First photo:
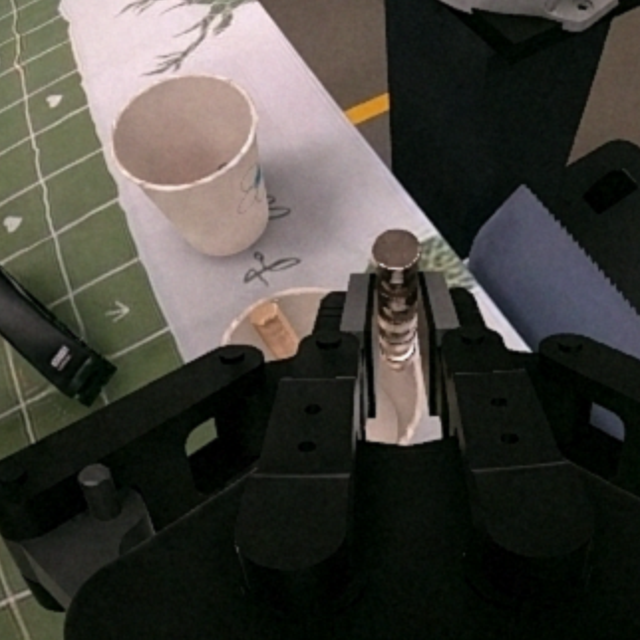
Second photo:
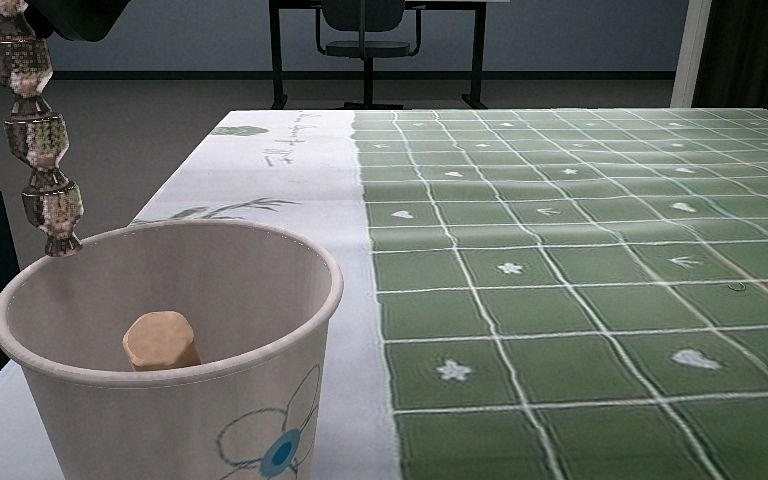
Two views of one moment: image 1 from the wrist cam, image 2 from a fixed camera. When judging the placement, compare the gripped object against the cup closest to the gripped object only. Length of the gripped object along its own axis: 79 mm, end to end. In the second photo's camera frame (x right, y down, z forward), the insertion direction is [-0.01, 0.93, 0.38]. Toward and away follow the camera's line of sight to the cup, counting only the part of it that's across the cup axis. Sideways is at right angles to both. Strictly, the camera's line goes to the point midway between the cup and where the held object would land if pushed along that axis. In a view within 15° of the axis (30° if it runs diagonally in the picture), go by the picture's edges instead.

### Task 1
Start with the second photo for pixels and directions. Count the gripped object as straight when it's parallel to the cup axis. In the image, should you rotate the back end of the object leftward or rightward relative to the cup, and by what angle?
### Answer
Rightward, 2°

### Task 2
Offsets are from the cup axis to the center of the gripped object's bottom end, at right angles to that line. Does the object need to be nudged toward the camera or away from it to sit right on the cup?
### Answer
Toward it

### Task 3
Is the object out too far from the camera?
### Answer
Yes

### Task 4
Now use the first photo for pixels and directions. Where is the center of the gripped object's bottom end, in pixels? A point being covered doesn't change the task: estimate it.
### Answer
[397, 361]

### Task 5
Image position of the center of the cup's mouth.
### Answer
[313, 381]

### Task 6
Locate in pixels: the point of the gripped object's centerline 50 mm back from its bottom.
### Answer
[397, 301]

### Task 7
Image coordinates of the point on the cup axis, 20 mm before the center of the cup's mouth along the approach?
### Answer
[303, 364]

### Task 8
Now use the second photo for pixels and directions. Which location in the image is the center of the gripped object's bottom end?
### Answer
[64, 251]

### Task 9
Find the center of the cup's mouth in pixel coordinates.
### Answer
[182, 276]

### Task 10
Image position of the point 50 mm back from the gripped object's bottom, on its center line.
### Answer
[11, 25]

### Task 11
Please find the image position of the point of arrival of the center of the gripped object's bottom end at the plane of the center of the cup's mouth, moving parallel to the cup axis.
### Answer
[66, 261]

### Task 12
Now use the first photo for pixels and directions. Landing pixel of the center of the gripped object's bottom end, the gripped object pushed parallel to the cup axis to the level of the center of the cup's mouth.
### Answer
[398, 364]
